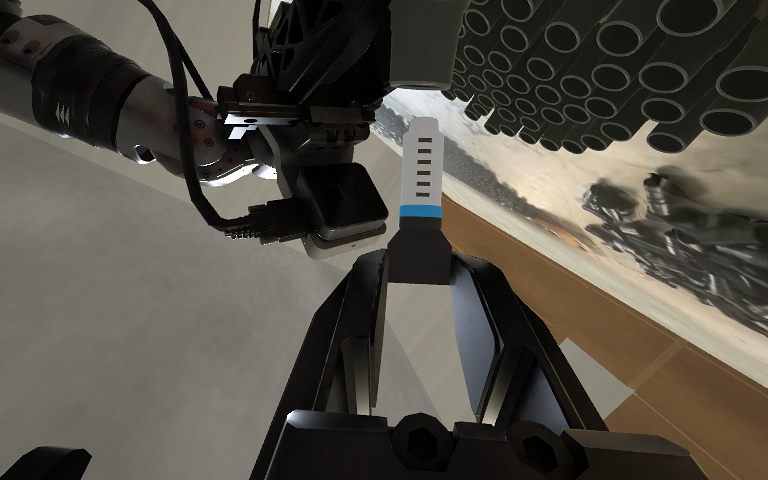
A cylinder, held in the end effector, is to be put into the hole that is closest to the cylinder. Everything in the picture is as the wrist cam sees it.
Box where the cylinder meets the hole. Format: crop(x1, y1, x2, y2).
crop(270, 0, 540, 270)
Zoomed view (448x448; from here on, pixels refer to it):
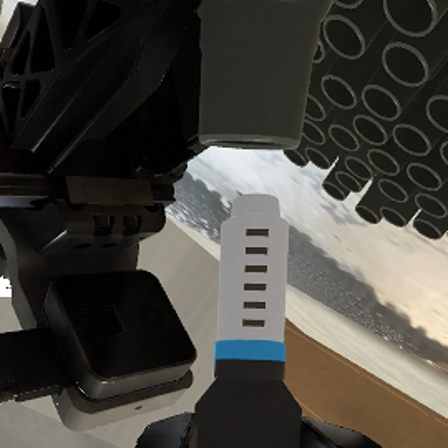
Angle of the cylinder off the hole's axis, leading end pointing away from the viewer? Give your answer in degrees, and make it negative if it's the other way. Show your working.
If it were straight, the cylinder would be seen about 90° from end-on
It's seen about 69° from end-on
Its back end leans 90 - 69 = 21° toward the viewer, so its leading end points away from the viewer
So: +21
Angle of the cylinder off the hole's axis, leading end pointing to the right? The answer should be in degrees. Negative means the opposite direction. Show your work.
Leading end at [255, 202]
50 mm back along its center line: [246, 433]
If it were straight, that would be at [234, 411]
The difference has a component of 12.2 px to the right
At about 4.19 px/mm, that's 12.2 / 4.19 = 2.9 mm
Its back end leans asin(2.9 / 50) = 3° that way, so its leading end points to the left
So: -3
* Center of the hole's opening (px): [248, 144]
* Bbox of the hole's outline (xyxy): [204, 139, 293, 149]
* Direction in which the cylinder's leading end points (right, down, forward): [0.04, -1.00, -0.05]
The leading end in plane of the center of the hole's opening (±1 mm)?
No
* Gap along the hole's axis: 10.9 mm
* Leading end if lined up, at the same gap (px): [243, 201]
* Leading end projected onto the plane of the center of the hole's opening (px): [261, 145]
